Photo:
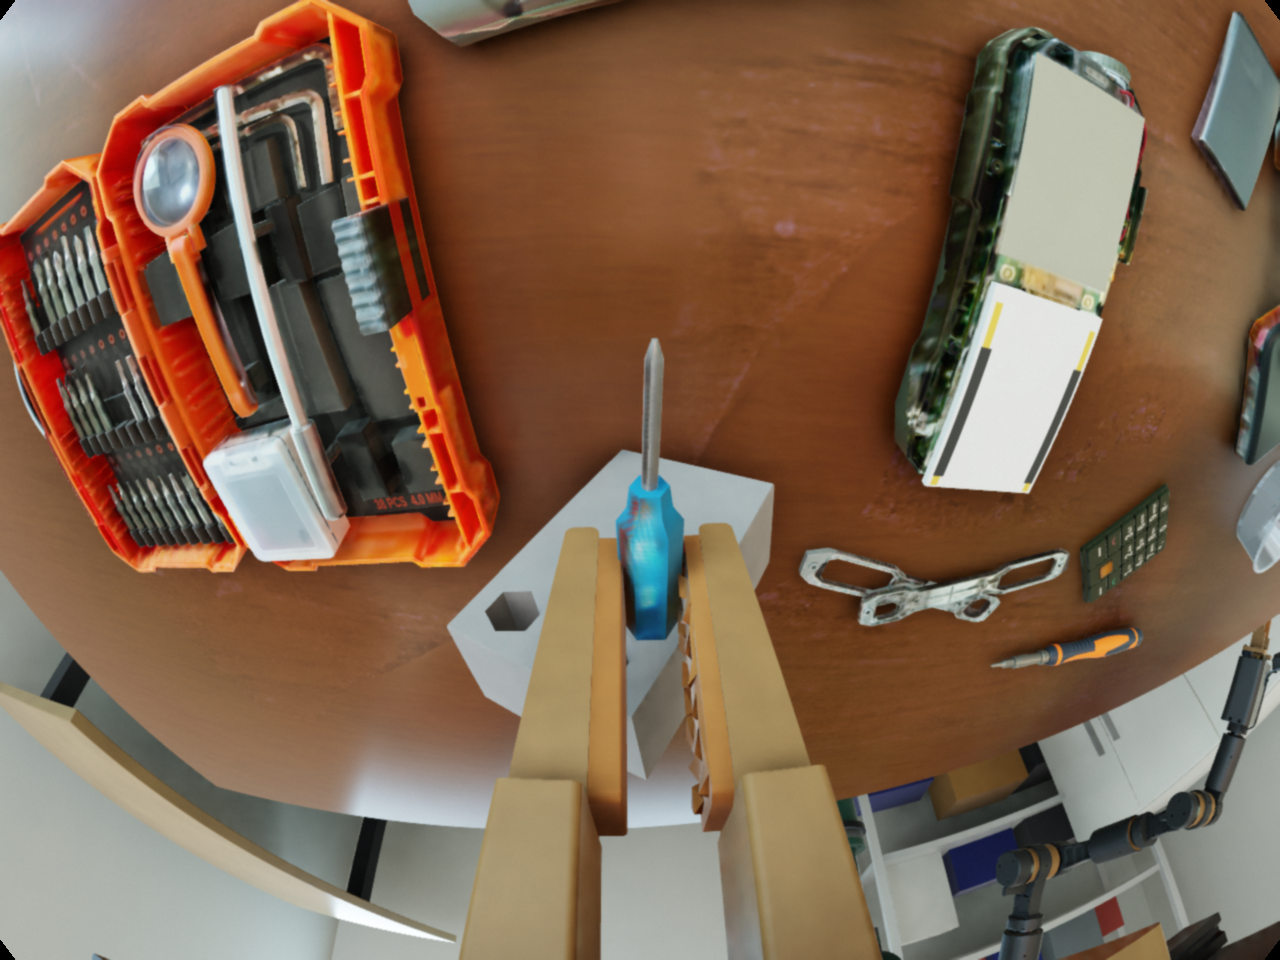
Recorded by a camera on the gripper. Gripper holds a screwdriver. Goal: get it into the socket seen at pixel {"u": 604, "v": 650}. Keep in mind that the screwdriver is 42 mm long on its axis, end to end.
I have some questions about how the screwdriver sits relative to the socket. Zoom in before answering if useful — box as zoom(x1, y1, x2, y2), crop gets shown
zoom(370, 420, 790, 840)
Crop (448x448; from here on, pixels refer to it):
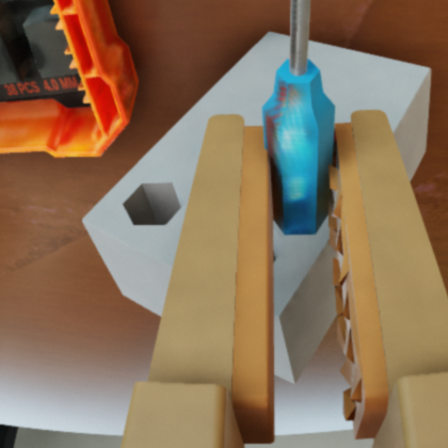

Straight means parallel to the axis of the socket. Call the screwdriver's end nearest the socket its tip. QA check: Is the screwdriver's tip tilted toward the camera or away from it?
The tip is tilted 4° away from the camera.

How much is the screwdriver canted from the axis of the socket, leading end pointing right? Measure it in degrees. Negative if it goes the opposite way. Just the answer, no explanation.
-4

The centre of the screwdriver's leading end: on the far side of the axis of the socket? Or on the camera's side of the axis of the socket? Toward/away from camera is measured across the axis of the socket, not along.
camera's side
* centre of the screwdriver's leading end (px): [299, 217]
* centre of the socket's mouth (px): [249, 245]
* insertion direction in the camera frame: [0.10, 0.81, 0.58]
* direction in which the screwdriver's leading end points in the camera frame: [0.02, 0.78, 0.63]

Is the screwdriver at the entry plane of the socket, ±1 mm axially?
no
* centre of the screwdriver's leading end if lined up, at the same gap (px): [231, 169]
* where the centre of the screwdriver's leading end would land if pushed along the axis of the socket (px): [309, 290]
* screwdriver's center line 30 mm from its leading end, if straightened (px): [272, 19]
